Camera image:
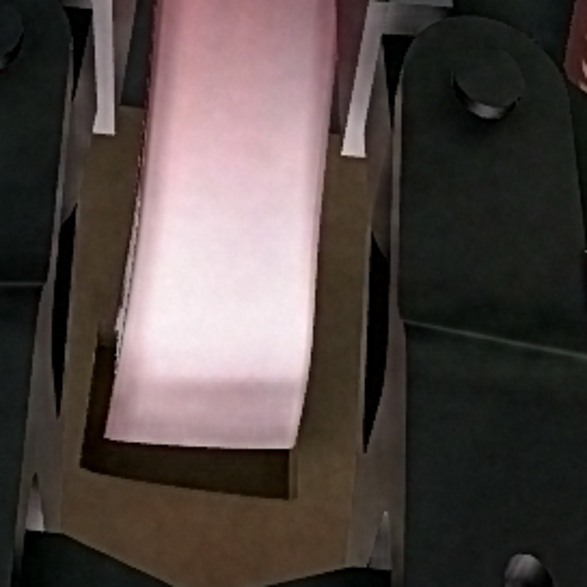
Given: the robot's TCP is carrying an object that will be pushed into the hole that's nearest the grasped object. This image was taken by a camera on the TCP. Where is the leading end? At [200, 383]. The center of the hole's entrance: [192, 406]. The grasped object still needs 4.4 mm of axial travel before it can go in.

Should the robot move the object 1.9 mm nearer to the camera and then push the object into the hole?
No. Swing the object's back end 3.1° to the right, pivoting on its leading end. Turn it 3.2° clockwise, as seen from its back end. Then make that move, and guide it straight in.
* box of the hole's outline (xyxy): [76, 317, 298, 503]
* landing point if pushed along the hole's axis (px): [198, 394]
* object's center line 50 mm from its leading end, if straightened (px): [231, 234]
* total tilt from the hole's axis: 3.3°
